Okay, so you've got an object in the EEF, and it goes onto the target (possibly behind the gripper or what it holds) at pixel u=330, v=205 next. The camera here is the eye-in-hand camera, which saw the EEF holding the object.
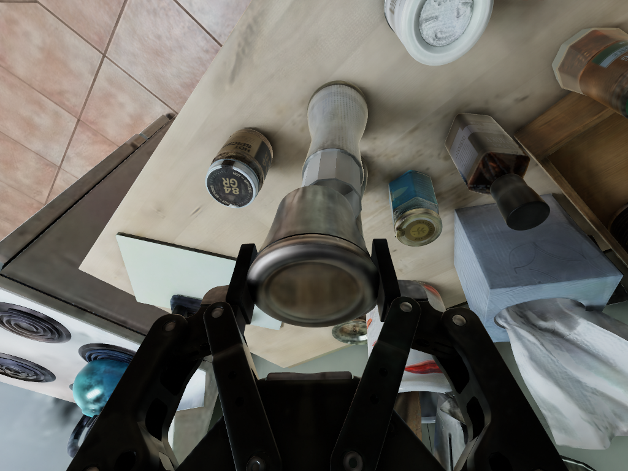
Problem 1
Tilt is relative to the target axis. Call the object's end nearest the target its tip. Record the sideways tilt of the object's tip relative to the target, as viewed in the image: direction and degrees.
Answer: Left, 4°
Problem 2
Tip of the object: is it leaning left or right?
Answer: Left.
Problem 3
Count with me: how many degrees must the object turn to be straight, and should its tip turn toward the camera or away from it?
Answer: 2 degrees, toward the camera.
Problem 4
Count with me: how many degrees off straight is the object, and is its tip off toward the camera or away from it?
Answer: 2 degrees, away from the camera.
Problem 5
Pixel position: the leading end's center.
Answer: (315, 217)
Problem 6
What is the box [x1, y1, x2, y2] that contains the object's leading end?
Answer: [277, 184, 353, 245]
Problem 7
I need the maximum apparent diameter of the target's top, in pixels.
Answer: 64 px
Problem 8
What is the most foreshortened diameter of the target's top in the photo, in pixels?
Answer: 51 px
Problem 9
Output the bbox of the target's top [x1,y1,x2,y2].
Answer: [298, 178, 361, 229]
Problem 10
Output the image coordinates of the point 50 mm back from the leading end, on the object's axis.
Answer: (313, 277)
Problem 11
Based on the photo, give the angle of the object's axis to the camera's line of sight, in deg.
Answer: 38°
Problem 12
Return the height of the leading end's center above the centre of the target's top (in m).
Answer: 0.0141 m
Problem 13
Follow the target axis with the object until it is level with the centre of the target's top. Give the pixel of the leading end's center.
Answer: (316, 204)
